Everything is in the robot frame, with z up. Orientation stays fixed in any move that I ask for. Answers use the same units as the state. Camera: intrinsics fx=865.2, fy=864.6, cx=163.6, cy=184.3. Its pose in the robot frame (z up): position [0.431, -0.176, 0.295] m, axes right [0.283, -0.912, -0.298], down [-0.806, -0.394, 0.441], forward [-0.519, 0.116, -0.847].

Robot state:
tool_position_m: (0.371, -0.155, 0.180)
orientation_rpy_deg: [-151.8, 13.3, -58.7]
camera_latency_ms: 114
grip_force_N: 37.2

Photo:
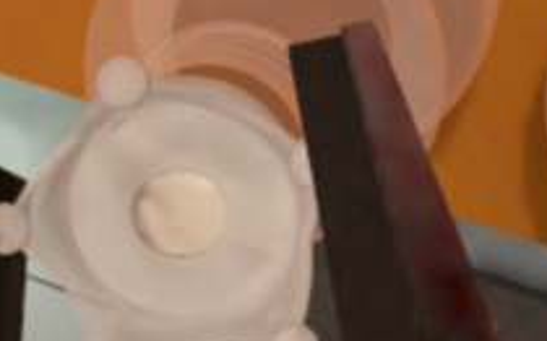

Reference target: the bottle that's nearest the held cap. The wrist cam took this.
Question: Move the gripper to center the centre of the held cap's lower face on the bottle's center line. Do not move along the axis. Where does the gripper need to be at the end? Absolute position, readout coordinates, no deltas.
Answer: (0.375, -0.156, 0.180)
